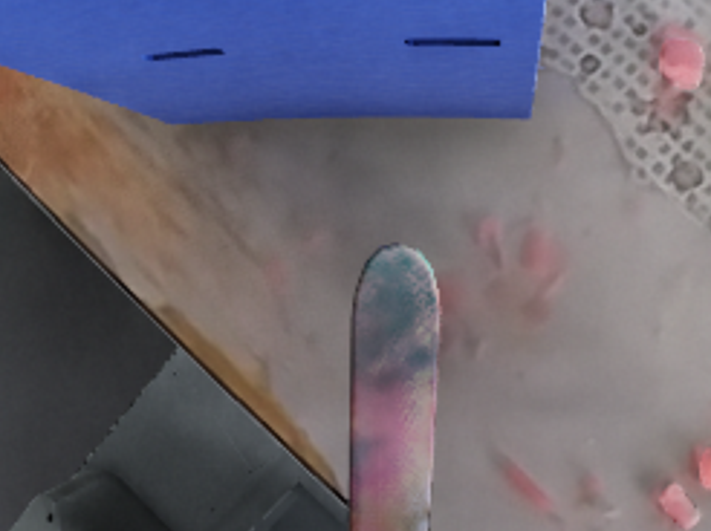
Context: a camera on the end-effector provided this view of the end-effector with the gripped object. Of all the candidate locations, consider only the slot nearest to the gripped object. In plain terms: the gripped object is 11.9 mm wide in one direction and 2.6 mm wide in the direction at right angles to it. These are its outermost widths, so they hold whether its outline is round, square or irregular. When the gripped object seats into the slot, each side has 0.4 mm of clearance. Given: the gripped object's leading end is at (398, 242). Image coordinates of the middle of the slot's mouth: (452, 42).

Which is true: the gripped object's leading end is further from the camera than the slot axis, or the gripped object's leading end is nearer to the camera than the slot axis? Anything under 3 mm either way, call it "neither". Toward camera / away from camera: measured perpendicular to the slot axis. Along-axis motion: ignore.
neither

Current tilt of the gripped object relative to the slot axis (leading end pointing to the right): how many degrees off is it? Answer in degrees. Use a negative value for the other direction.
0

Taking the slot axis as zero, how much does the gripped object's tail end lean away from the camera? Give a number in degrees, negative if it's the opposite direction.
-2
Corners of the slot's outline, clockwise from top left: (403, 38), (500, 39), (501, 46), (407, 45)
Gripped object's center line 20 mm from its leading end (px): (393, 391)
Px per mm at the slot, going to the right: 7.5
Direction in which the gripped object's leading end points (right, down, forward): [0.03, -0.99, -0.14]
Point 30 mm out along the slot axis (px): (448, 263)
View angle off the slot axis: 74 degrees
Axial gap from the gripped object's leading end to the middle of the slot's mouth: 27.5 mm
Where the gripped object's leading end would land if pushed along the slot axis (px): (402, 43)
